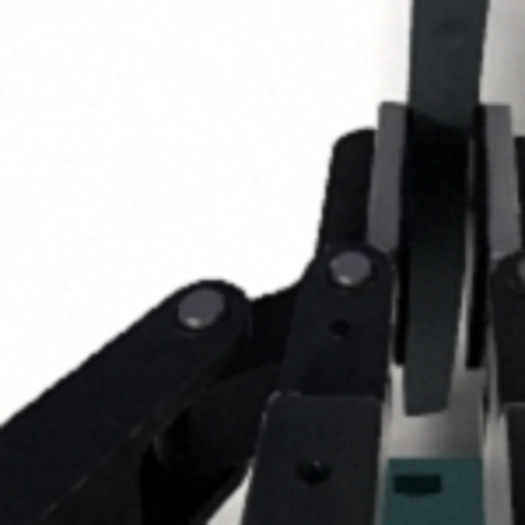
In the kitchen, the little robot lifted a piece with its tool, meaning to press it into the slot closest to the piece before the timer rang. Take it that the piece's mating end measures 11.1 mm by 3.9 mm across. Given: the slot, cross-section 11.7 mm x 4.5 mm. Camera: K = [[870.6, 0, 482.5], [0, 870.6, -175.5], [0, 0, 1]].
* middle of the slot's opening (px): (418, 484)
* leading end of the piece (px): (425, 410)
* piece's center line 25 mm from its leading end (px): (430, 332)
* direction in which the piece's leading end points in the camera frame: [-0.07, 0.91, 0.40]
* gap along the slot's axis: 29.6 mm
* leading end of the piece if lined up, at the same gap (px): (422, 406)
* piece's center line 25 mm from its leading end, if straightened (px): (429, 335)
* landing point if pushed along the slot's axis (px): (420, 488)
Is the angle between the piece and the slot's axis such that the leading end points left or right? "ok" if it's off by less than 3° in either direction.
ok
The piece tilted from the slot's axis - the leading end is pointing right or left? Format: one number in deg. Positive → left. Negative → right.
0
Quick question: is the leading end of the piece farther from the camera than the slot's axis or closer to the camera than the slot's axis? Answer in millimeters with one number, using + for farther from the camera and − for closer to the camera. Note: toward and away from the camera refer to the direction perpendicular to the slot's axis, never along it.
-0.7
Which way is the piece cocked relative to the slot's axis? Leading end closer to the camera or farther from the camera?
closer
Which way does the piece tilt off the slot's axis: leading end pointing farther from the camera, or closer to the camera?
closer
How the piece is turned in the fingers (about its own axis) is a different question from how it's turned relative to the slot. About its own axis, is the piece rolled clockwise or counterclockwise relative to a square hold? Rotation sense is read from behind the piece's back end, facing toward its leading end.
counterclockwise
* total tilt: 2°
